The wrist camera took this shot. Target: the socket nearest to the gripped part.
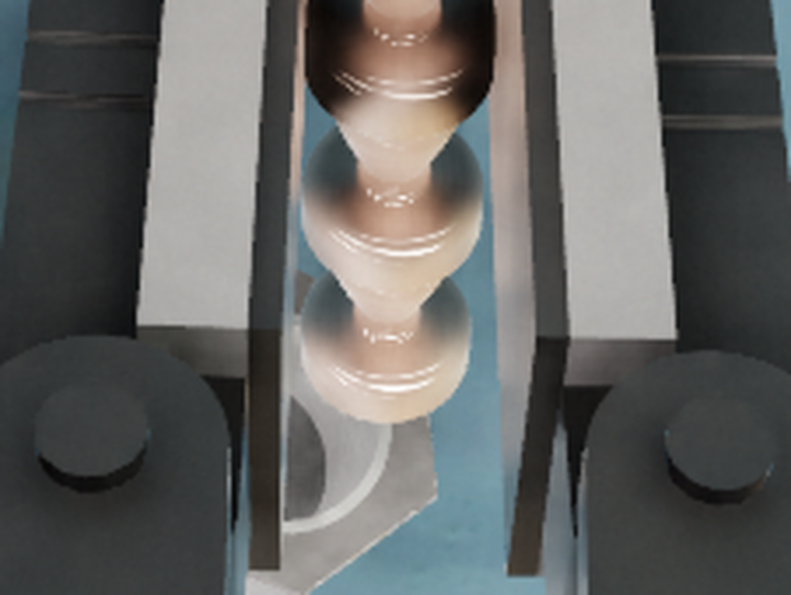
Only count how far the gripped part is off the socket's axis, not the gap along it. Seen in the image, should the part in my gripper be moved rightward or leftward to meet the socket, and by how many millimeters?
Leftward, 4.8 mm
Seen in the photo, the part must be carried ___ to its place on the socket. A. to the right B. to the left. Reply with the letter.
B
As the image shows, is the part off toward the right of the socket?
Yes
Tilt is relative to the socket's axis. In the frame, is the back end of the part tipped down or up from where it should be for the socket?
up
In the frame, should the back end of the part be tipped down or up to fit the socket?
down
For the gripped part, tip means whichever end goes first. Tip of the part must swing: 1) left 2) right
1
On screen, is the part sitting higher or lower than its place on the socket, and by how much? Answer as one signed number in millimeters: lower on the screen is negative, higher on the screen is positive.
+3.0 mm
